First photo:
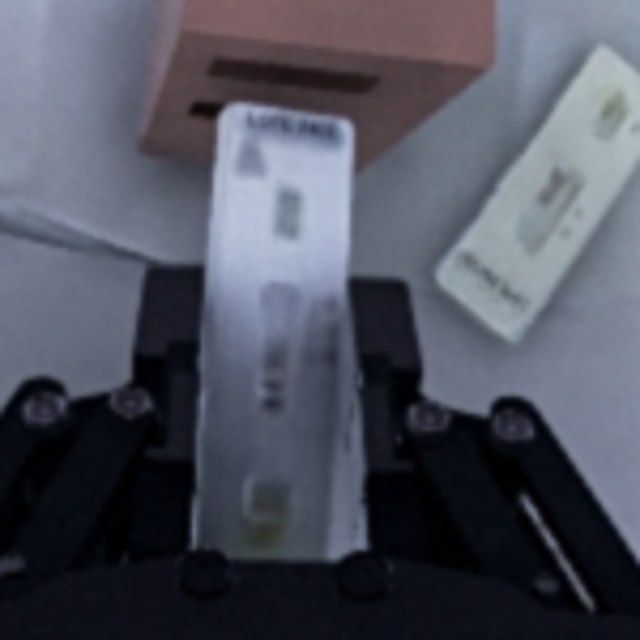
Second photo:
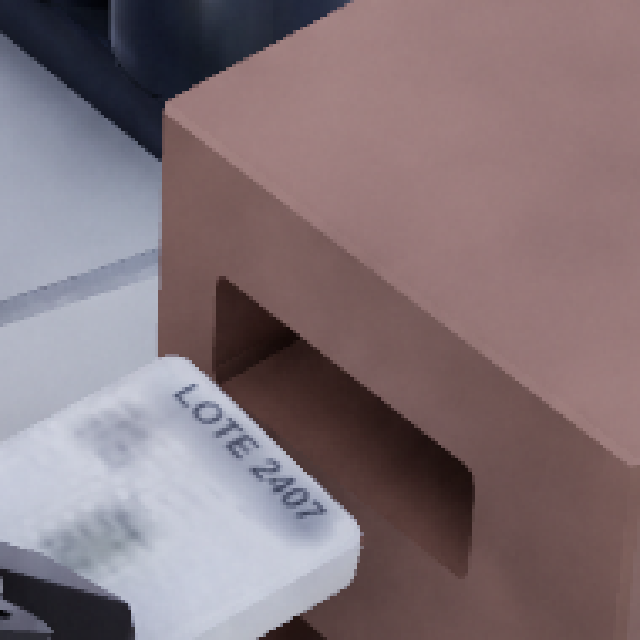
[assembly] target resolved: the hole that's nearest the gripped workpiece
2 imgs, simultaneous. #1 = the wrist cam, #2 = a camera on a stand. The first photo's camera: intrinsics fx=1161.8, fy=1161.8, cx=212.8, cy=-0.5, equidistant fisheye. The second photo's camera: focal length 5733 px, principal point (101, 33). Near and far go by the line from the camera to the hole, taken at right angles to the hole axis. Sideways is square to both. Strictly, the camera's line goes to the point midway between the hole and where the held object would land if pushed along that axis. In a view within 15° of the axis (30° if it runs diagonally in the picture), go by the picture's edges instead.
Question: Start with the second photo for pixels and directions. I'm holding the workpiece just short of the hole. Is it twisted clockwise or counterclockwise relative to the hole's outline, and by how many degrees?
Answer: Clockwise, 8 degrees.
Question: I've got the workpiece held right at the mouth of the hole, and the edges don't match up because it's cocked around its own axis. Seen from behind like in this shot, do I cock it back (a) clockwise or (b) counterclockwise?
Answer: b
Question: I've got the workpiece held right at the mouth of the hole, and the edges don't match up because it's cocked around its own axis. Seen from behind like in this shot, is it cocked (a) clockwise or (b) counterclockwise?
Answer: a
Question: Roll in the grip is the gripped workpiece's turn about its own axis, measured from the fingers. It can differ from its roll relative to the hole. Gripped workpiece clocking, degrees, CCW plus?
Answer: -15°
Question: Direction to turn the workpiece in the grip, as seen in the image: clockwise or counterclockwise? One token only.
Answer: counterclockwise
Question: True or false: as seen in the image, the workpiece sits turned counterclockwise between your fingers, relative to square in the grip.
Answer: False
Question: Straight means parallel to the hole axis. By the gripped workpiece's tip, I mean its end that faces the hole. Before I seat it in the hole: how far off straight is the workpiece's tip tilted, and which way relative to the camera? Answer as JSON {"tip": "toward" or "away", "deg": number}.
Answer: {"tip": "away", "deg": 2}
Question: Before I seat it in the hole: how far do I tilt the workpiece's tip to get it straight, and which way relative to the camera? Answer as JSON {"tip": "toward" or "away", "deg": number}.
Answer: {"tip": "toward", "deg": 2}
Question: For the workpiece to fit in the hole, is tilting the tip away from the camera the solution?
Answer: No
